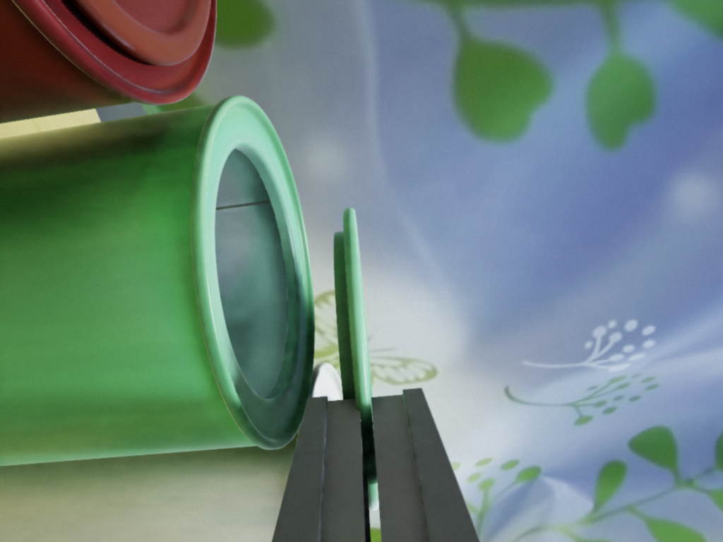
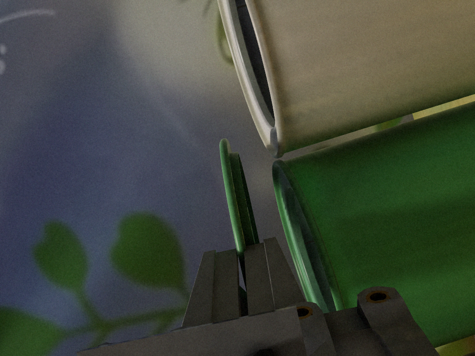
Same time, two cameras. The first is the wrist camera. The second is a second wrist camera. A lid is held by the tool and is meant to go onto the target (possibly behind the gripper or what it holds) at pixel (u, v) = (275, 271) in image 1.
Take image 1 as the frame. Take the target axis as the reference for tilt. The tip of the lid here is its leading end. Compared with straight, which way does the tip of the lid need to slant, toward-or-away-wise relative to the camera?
Away from the camera
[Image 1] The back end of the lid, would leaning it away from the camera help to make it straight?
No
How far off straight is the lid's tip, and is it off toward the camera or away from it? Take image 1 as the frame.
7°, toward the camera
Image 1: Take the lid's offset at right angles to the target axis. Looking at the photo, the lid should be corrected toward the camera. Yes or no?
Yes
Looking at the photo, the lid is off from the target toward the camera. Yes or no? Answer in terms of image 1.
No
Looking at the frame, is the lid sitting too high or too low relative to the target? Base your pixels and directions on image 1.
Too low
